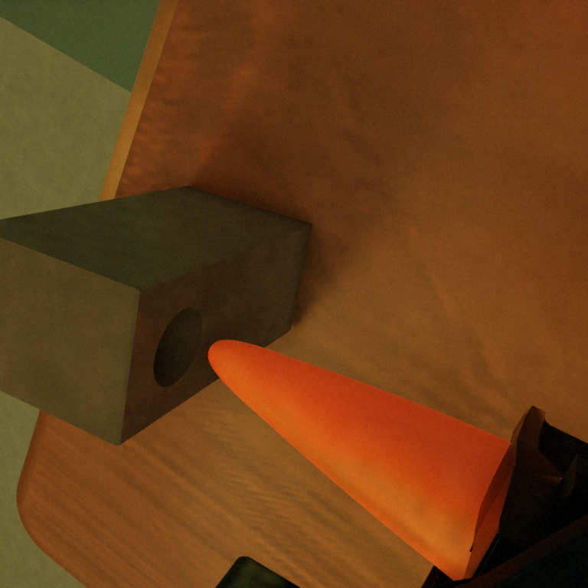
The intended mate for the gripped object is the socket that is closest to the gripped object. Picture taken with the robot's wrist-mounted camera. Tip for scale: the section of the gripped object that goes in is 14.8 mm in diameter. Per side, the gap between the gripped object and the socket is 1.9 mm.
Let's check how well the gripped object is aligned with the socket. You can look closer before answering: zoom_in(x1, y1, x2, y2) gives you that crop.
zoom_in(110, 190, 450, 530)
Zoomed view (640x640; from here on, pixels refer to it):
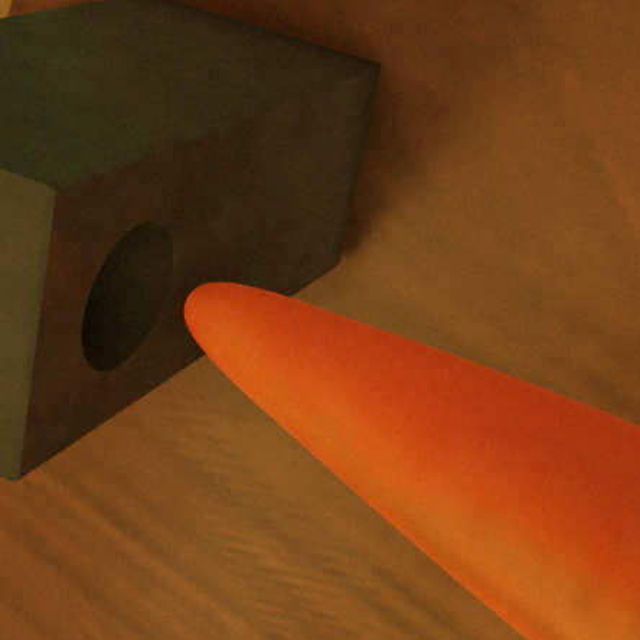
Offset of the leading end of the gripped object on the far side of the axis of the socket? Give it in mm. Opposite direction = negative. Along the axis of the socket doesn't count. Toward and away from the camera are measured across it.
0.0
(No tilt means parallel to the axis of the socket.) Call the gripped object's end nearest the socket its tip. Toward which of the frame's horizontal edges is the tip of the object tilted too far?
Toward the top edge
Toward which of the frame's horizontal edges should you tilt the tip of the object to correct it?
Toward the bottom edge
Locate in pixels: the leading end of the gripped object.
[189, 297]
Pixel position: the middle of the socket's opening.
[129, 296]
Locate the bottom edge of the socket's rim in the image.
[98, 371]
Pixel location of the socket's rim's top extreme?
[160, 222]
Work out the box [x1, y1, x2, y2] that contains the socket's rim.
[81, 220, 173, 370]
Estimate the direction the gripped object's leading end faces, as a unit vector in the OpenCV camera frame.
[-0.83, -0.45, 0.33]
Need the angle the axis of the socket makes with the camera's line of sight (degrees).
63 degrees
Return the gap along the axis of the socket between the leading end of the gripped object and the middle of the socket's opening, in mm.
7.1 mm
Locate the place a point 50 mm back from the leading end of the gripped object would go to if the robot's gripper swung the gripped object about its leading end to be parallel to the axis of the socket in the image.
[605, 462]
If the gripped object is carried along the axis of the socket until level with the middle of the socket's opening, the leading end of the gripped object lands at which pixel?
[137, 277]
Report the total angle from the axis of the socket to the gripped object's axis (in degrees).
8 degrees
